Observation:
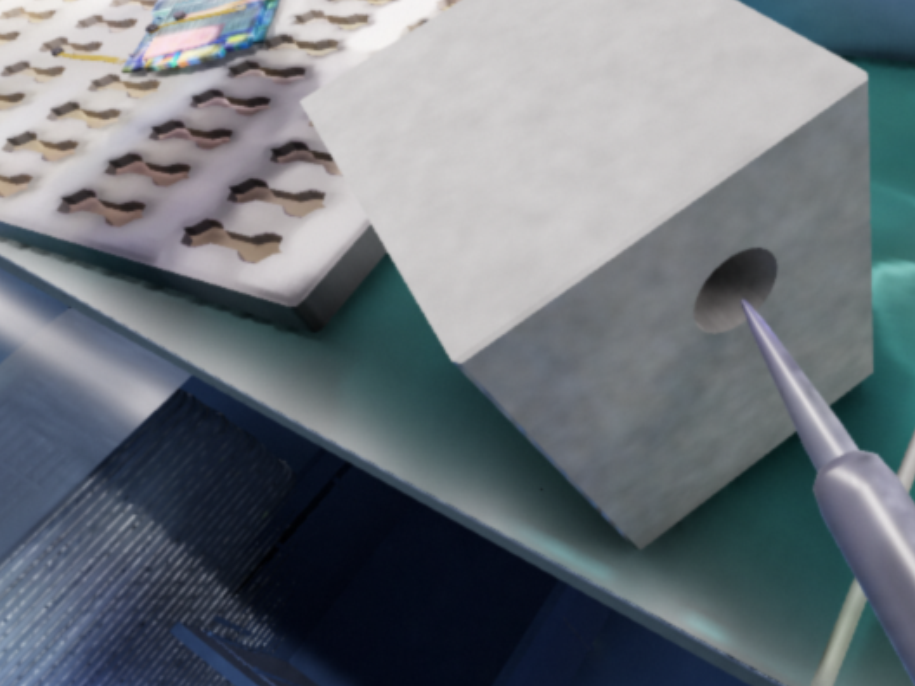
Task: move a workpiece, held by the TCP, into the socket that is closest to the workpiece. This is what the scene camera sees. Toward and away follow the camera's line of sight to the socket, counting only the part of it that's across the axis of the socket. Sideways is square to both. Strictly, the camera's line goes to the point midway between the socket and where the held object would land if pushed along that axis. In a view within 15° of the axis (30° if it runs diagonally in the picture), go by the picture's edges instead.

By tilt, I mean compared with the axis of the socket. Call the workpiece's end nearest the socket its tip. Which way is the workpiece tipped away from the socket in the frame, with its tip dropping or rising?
rising
